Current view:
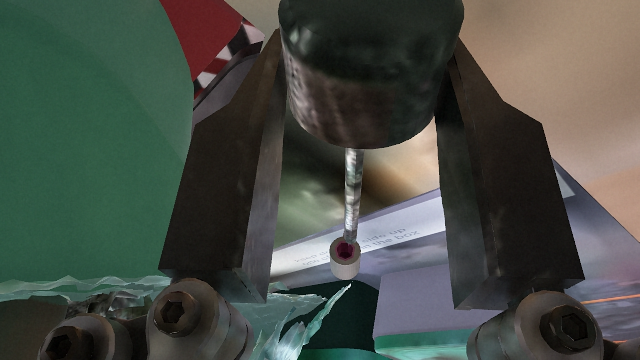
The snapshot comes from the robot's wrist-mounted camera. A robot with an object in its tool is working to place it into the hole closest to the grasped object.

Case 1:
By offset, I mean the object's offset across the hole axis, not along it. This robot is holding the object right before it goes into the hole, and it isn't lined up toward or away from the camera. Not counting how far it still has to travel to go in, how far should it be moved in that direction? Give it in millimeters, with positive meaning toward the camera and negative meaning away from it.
+1.6 mm

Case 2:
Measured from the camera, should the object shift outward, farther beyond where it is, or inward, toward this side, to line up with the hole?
Inward

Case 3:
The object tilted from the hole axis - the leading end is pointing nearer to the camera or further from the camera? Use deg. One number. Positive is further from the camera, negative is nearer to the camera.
-1

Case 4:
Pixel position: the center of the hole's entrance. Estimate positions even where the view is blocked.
[345, 250]

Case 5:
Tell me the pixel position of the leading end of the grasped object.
[350, 238]

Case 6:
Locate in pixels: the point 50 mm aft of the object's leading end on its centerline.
[353, 183]

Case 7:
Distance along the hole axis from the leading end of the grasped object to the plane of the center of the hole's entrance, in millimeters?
11.0 mm

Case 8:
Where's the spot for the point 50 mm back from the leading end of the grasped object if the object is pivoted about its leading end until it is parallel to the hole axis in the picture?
[351, 184]

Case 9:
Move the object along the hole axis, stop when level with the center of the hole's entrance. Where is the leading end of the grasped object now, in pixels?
[350, 247]

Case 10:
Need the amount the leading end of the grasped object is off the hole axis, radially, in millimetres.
3.2 mm
